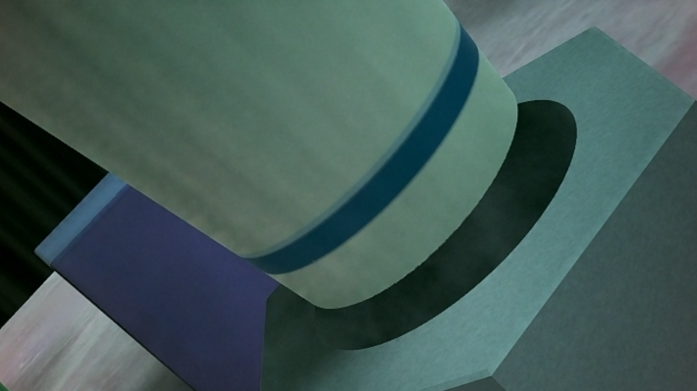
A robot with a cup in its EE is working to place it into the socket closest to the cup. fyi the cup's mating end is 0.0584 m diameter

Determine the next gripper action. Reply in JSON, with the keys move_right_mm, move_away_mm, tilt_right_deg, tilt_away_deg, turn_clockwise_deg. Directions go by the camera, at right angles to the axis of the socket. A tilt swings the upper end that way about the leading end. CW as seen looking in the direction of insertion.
{"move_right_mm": 0.9, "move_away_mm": -3.4, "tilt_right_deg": 3, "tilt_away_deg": 3, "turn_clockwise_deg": 0}
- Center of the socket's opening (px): [436, 218]
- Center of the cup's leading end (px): [404, 191]
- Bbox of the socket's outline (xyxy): [314, 100, 576, 349]
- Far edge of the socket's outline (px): [398, 178]
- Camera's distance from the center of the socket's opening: 16.9 cm
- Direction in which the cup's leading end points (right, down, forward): [0.70, 0.62, 0.36]
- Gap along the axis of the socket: 7 mm
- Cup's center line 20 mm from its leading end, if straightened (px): [328, 112]
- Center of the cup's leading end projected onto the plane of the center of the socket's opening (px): [428, 216]
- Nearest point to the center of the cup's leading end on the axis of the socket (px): [412, 192]
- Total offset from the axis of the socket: 3 mm
